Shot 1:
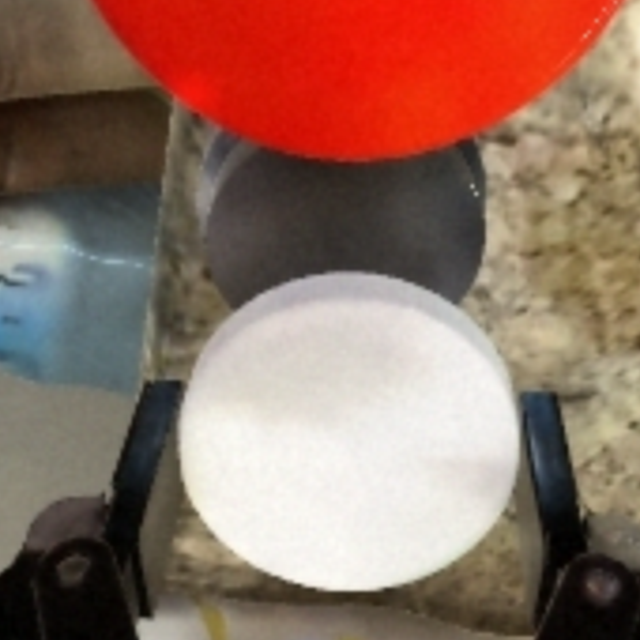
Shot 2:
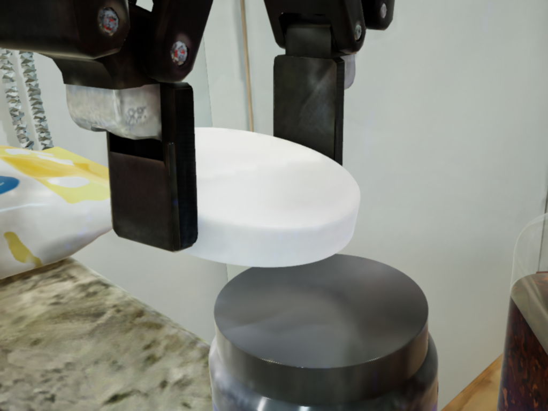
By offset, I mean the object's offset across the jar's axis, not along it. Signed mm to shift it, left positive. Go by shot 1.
-2.5 mm
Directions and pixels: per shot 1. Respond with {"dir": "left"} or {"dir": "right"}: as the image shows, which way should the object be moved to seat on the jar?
{"dir": "right"}
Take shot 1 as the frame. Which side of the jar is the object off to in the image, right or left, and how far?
Left, 2.5 mm
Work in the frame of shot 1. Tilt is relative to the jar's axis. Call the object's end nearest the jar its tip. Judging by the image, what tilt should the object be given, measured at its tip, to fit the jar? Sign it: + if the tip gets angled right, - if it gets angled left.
-5°
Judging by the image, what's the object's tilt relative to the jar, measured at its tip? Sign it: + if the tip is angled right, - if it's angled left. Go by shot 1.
5°
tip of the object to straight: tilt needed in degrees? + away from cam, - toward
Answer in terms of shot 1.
-12°
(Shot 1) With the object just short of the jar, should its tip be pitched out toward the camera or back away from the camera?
Out toward the camera
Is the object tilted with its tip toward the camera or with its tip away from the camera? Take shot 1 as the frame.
It's tilted 12° with its tip away from the camera.
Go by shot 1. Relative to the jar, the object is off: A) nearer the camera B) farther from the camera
B
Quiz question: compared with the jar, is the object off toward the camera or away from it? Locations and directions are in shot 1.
Away from it
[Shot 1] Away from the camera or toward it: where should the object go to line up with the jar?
Toward it
